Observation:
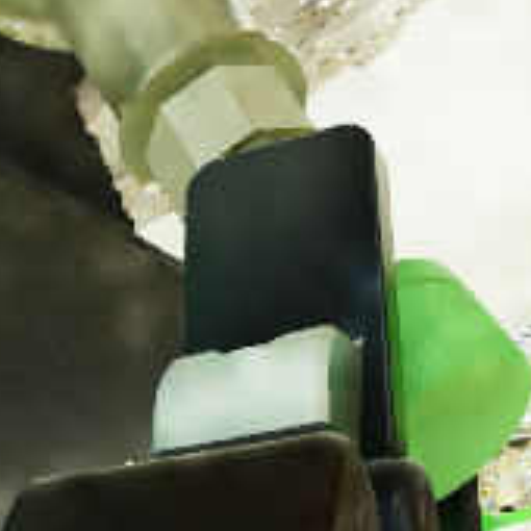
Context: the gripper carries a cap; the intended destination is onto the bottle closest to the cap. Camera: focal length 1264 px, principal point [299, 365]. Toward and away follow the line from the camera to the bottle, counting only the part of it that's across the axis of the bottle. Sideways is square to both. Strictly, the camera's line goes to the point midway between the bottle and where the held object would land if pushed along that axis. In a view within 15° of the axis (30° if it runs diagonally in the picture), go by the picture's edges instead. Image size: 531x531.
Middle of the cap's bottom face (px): [362, 345]
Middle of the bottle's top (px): [261, 191]
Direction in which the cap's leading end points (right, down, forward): [-0.50, -0.69, 0.53]
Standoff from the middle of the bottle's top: 26 mm
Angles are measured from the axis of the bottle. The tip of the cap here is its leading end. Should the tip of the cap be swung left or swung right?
It should be swung right.
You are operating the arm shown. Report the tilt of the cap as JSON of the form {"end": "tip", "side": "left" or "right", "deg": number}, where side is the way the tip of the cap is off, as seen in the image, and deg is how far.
{"end": "tip", "side": "left", "deg": 5}
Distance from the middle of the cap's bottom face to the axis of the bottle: 1 mm
